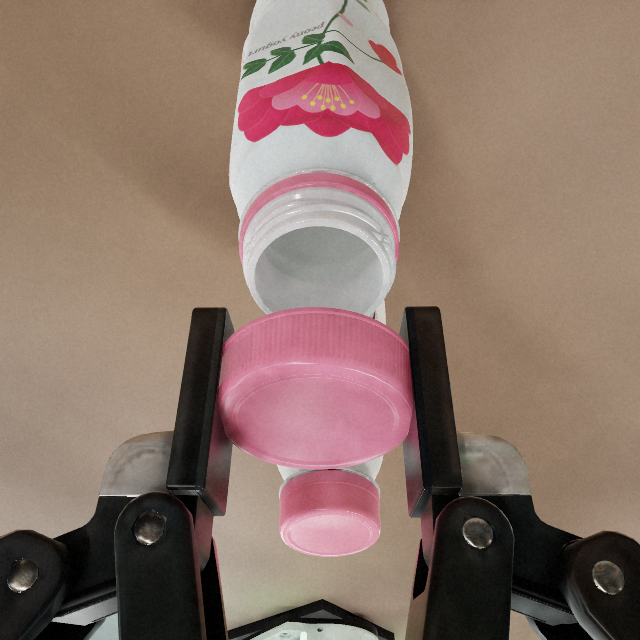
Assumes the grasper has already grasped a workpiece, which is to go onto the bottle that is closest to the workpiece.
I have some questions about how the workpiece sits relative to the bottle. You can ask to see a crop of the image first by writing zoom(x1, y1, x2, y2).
zoom(160, 150, 490, 480)
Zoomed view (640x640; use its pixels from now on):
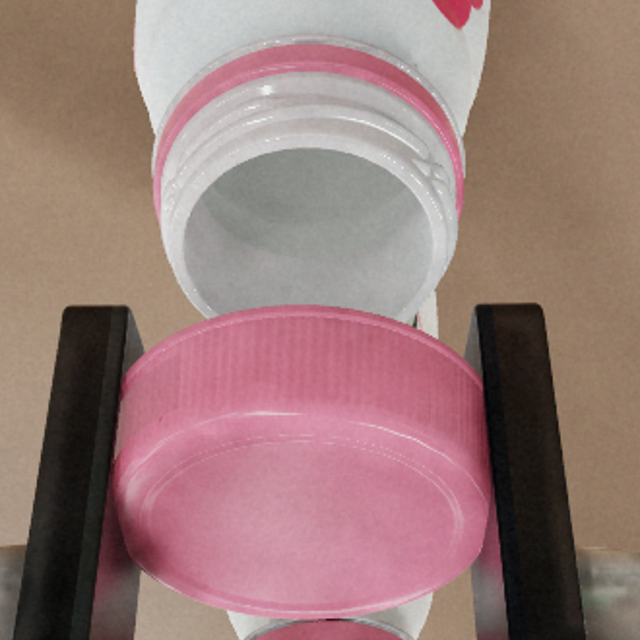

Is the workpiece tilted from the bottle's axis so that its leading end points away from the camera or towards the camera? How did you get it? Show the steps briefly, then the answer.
If it were straight, the workpiece would be seen about 48° from end-on
It's seen about 53° from end-on
Its tail end leans 53 - 48 = 5° away from the camera, so its leading end points towards the camera
Final answer: towards

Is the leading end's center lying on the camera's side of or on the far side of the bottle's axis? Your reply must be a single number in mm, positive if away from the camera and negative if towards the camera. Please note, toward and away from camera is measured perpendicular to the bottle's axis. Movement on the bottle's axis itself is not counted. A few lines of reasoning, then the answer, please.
Leading end at (303,436), bottle at (308,254)
Gap along the axis ≈ 26.7 mm
Pushed straight on, it lands at (304,276)
Its miss has a component of 22.1 px away from the camera
Scale that way ≈ 6.26 px/mm
Offset = 22.1 / 6.26 = 3.5 mm
Final answer: 3.5

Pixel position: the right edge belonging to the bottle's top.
(450,255)

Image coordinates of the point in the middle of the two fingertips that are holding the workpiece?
(303,340)

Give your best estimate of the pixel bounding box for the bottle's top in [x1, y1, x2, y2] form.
[166, 133, 449, 356]

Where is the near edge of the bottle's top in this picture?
(309,132)

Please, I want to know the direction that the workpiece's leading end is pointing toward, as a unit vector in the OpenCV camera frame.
[0.01, -0.74, 0.67]

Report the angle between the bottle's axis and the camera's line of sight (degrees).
39

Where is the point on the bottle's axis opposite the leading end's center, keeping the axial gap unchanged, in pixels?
(307,413)

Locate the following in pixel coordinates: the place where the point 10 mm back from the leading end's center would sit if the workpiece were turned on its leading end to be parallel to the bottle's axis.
(302,510)
